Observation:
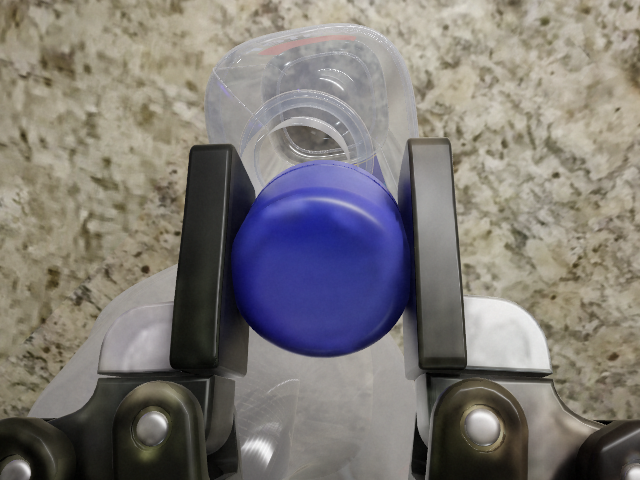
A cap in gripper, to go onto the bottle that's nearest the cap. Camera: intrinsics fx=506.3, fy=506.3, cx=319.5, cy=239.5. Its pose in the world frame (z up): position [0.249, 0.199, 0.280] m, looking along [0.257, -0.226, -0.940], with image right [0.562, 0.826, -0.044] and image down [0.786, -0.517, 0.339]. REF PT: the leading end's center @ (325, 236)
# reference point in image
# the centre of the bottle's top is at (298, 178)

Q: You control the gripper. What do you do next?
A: Shift the cap 7.7 mm left and 8.6 mm to the near side. Then push it straight on.
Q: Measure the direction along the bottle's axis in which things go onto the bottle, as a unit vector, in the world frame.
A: [0.00, 0.00, -1.00]
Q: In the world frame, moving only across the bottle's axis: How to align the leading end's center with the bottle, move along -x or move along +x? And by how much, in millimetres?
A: -x, 11.5 mm
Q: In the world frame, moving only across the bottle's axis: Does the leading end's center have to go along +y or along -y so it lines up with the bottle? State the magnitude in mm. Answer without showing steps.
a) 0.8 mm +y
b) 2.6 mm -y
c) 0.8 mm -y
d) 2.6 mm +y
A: a
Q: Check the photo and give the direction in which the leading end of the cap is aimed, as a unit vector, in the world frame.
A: [-0.01, 0.02, -1.00]
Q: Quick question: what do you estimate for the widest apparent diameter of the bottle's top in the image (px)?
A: 123 px
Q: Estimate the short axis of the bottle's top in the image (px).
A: 118 px
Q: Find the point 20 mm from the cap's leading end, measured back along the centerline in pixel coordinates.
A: (319, 279)
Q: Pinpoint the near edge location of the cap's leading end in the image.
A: (342, 161)
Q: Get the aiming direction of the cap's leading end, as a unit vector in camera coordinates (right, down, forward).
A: [0.06, -0.35, 0.93]
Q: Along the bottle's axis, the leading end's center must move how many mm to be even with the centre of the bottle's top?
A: Can't tell exactly from nearly end-on: about 2 to 14 mm. A side view would help.
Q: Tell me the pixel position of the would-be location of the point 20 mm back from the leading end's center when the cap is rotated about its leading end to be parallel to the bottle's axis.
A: (321, 278)
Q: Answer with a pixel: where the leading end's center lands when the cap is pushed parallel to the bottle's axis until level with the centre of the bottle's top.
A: (326, 224)
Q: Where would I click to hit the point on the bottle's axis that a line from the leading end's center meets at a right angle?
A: (295, 187)
